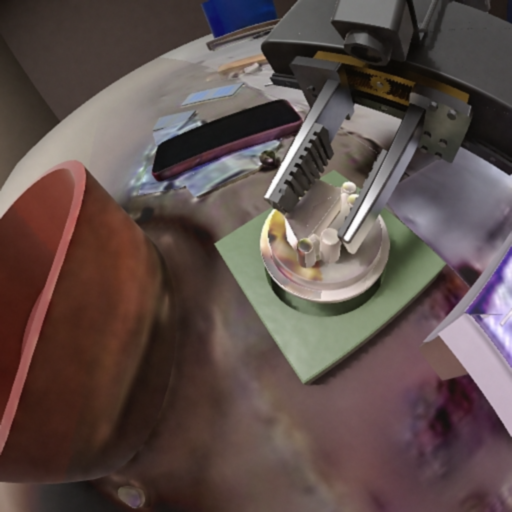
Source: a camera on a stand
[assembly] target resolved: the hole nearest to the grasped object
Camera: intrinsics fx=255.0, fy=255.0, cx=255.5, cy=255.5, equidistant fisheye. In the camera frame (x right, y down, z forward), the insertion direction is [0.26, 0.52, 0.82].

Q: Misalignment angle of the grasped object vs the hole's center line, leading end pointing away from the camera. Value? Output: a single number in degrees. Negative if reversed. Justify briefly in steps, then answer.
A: If it were straight, the grasped object would be seen about 35° from end-on
It's seen about 30° from end-on
Its rear end leans 35 - 30 = 5° nearer to the camera, so its leading end points further from the camera
Answer: +5
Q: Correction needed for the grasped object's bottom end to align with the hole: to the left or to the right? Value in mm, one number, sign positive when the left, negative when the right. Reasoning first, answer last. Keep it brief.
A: Leading end at (325, 241), hole at (325, 256)
Gap along the axis ≈ 14.5 mm
Pushed straight in, it lands at (325, 255)
Its miss has a component of 0.9 px to the right
Scale that way ≈ 1.74 px/mm
Offset = 0.9 / 1.74 = 0.5 mm
Answer: +0.5
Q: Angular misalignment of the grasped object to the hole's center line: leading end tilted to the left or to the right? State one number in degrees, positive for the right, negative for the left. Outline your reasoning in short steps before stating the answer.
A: Leading end at (325, 241)
20 mm back along its center line: (325, 219)
If it were straight, that would be at (323, 216)
The difference has a component of 2.0 px to the right
At about 2.17 px/mm, that's 2.0 / 2.17 = 0.9 mm
Its rear end leans asin(0.9 / 20) = 3° that way, so its leading end points to the left
Answer: -3
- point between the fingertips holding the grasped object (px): (311, 225)
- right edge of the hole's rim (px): (385, 253)
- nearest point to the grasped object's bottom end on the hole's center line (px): (324, 242)
